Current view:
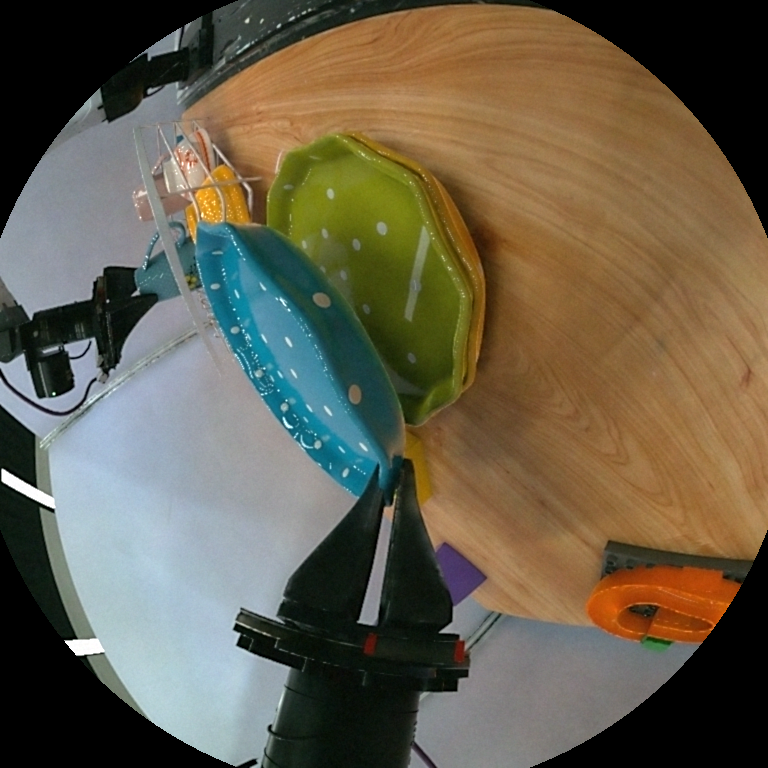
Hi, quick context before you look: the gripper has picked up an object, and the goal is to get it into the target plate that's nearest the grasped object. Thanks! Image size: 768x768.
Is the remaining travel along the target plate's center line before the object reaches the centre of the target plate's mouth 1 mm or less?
no

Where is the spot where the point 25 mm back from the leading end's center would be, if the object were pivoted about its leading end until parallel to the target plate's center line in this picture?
(268, 377)

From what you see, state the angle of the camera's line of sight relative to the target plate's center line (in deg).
63°

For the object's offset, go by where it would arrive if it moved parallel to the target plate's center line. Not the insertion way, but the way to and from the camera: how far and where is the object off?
10.9 mm too far from the camera

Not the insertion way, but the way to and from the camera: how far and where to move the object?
10.9 mm closer to the camera

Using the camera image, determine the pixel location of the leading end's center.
(302, 357)

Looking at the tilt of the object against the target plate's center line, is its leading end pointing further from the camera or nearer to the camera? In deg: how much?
further, 1°

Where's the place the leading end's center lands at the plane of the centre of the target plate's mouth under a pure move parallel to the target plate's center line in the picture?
(343, 334)

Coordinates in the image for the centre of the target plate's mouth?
(333, 296)

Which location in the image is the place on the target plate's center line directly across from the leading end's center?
(287, 318)

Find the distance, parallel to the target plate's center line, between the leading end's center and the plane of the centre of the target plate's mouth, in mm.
33.4 mm

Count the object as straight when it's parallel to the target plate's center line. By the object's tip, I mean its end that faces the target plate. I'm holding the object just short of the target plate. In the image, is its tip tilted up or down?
Up

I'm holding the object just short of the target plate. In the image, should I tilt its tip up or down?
Down

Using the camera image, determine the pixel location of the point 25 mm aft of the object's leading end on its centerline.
(270, 380)

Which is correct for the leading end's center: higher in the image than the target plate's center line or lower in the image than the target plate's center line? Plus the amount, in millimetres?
lower, 25.4 mm

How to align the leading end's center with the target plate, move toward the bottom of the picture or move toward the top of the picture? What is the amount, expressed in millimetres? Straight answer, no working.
up, 25.4 mm

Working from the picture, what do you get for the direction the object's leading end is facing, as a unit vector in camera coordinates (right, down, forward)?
[0.69, -0.57, 0.46]
